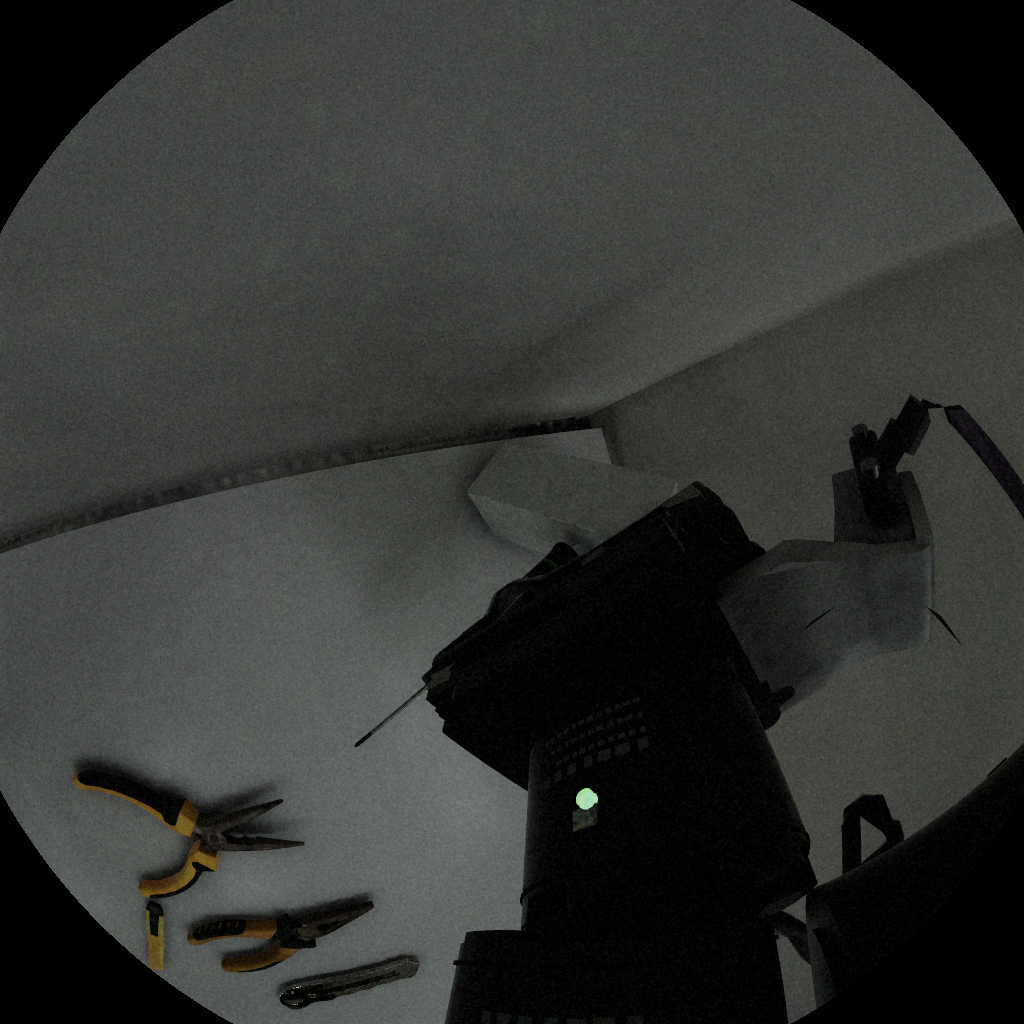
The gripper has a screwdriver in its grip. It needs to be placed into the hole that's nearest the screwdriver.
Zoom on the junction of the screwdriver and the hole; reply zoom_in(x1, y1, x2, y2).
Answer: zoom_in(500, 470, 630, 600)
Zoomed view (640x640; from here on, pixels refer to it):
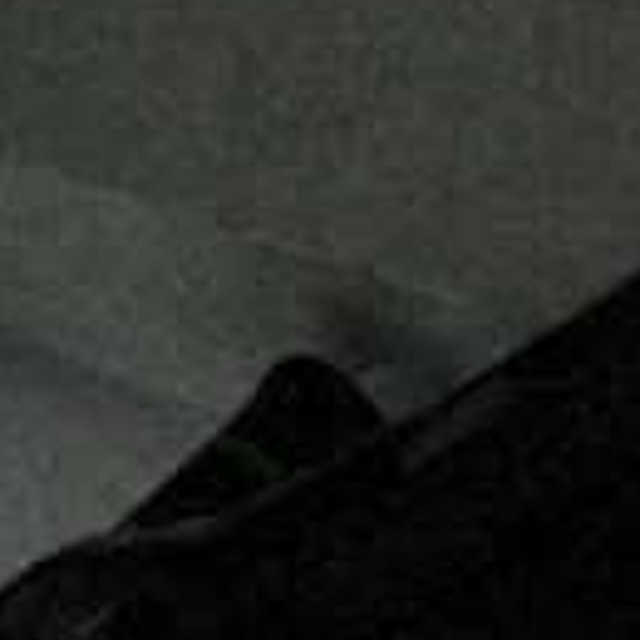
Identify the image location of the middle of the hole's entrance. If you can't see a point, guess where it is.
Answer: (450, 430)
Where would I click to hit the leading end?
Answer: (349, 411)
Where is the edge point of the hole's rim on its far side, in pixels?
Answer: (428, 464)
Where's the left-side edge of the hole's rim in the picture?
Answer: (361, 378)
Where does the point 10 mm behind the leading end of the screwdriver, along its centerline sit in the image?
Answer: (284, 474)
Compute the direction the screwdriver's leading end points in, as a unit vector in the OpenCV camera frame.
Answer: [0.72, -0.62, 0.31]
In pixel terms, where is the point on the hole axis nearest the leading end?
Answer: (427, 472)
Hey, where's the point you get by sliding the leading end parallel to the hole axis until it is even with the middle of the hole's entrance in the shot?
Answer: (373, 370)
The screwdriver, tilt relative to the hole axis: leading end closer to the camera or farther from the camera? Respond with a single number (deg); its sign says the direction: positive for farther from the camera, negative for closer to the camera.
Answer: -1
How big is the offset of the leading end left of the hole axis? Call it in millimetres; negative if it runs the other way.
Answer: 10.5
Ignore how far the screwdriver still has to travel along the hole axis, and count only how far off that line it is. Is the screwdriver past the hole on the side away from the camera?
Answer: No
